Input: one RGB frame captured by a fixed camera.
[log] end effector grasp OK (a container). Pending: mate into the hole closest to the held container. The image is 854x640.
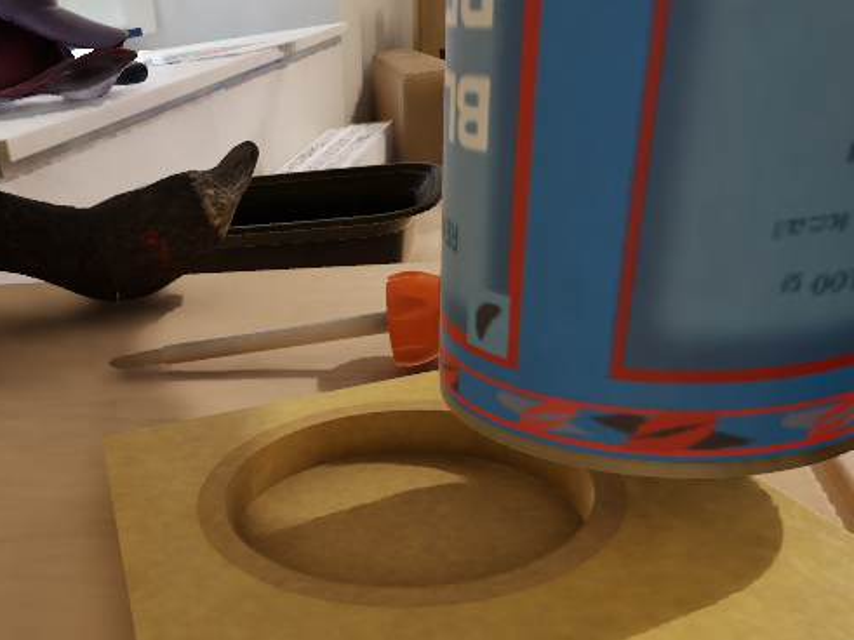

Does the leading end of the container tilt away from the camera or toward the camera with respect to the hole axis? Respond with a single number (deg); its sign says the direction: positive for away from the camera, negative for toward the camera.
0

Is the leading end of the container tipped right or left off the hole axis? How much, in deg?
Left, 1°

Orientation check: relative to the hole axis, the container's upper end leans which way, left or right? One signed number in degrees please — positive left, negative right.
-1
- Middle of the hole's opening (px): (399, 483)
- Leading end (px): (644, 382)
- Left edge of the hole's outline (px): (230, 478)
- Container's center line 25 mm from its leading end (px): (663, 248)
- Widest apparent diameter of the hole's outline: 370 px
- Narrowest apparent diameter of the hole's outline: 177 px
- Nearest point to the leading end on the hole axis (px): (397, 395)
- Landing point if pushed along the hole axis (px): (633, 477)
